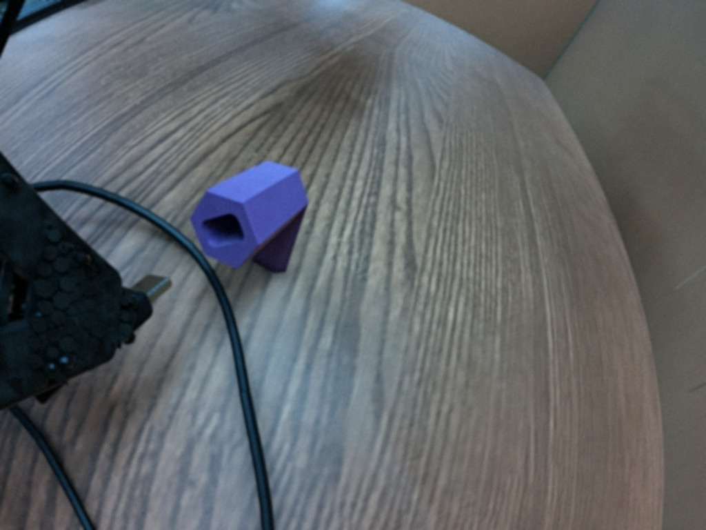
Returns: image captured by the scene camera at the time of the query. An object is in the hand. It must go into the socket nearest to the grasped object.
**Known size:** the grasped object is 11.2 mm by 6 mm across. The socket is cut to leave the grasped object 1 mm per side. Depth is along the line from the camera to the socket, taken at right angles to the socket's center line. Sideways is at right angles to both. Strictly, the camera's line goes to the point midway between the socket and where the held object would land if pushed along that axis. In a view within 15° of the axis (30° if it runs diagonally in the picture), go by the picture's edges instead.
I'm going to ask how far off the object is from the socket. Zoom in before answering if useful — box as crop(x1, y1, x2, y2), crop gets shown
crop(90, 170, 280, 360)
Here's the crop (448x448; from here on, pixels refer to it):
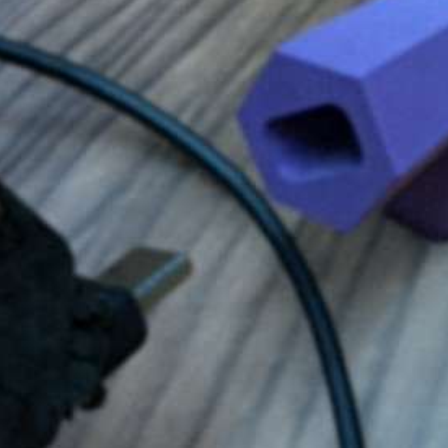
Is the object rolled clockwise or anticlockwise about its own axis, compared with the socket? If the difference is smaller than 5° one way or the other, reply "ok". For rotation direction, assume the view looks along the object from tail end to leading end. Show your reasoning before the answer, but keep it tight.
Across its leading end, its midline runs from (163, 244) to (172, 267)
Matched to the socket, that would run from (162, 244) to (174, 267)
So it's rolled about 11° clockwise
Final answer: clockwise
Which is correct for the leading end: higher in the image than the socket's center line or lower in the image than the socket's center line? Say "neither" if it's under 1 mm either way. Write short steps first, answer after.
Leading end at (168, 256), socket at (311, 144)
Gap along the axis ≈ 23.8 mm
Pushed straight in, it lands at (312, 148)
Its miss has a component of 4.3 px toward the bottom of the picture
Scale that way ≈ 8.98 px/mm
Offset = 4.3 / 8.98 = 0.5 mm
Final answer: neither
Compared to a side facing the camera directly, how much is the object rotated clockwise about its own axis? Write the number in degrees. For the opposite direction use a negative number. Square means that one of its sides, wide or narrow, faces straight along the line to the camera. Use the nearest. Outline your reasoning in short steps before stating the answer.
Across its leading end, its midline runs from (163, 244) to (172, 267)
Square to the camera, that would run from (160, 245) to (175, 267)
So it's rolled about 27° clockwise
Final answer: 27
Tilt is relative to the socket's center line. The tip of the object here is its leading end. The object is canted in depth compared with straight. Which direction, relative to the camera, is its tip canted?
Toward the camera
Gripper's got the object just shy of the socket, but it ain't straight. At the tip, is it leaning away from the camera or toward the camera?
Toward
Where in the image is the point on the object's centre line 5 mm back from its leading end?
(129, 286)
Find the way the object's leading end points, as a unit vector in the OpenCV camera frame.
[0.33, -0.49, 0.80]
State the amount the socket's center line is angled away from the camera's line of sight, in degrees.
44
